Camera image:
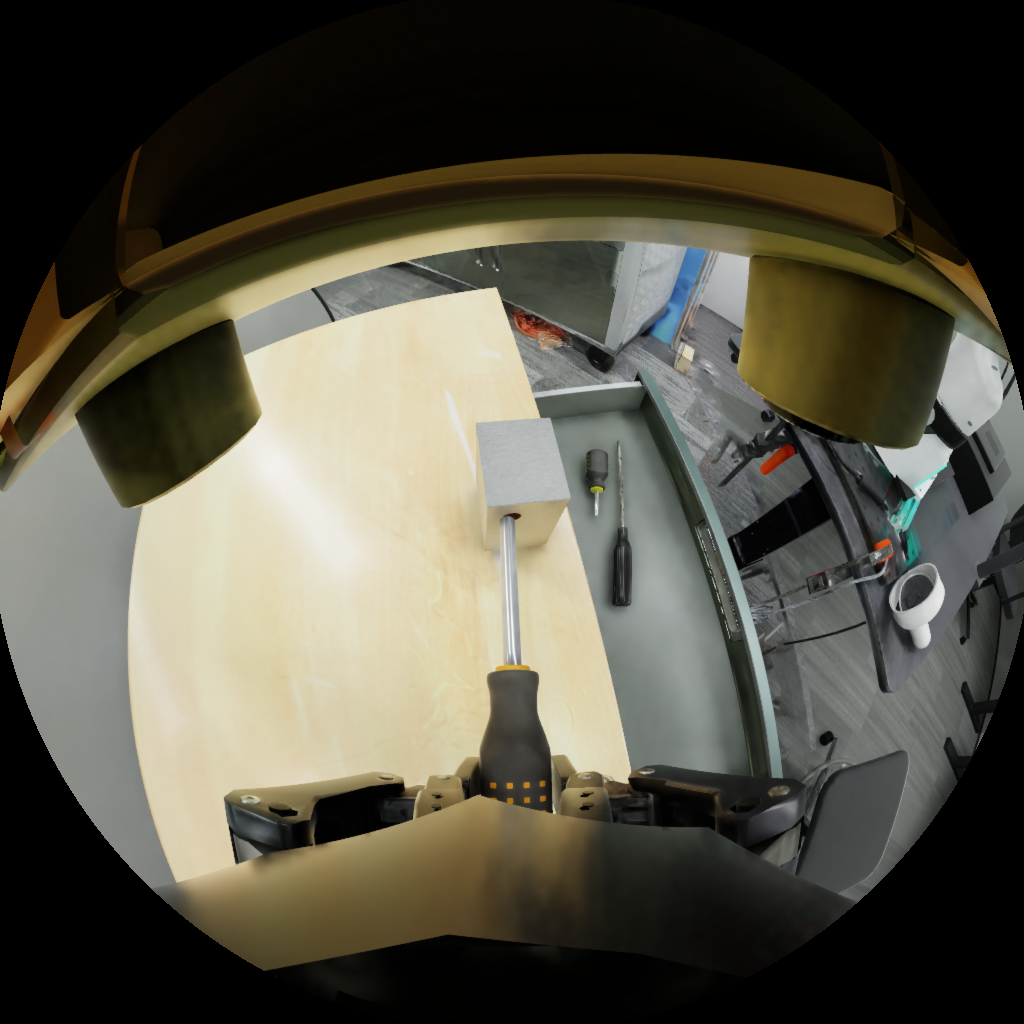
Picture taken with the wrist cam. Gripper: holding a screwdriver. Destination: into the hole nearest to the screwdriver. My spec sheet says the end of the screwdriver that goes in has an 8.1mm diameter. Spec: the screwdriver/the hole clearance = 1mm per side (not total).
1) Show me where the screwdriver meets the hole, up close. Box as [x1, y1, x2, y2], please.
[450, 480, 550, 580]
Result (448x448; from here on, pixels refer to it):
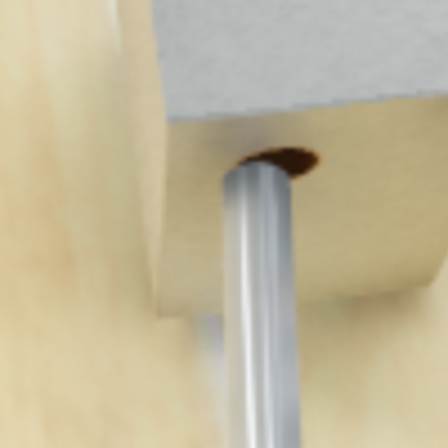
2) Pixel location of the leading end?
(255, 178)
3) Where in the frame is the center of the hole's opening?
(276, 166)
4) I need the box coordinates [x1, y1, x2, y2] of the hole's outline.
[233, 148, 317, 183]
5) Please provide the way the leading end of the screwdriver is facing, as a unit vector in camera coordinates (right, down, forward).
[-0.03, -0.84, 0.54]
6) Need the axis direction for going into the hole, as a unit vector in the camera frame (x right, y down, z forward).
[-0.15, -0.91, 0.39]
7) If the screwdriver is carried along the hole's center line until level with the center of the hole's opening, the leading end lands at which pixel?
(252, 158)
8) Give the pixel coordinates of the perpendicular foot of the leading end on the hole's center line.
(279, 185)
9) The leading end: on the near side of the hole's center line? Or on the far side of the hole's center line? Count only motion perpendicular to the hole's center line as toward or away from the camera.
near side
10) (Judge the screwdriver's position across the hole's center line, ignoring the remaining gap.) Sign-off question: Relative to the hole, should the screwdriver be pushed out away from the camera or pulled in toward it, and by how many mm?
Out away from the camera, 3.5 mm
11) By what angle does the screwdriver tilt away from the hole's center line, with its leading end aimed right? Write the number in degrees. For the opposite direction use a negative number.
6
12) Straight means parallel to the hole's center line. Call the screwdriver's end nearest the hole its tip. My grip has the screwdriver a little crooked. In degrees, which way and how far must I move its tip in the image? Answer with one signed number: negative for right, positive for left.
6°
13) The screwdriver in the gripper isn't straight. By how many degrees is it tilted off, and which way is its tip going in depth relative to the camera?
10°, tip away from the camera
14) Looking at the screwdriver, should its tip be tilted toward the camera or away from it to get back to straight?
toward
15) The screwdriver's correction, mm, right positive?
2.5 mm
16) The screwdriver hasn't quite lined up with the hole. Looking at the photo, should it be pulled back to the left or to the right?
It should be pulled back to the right.
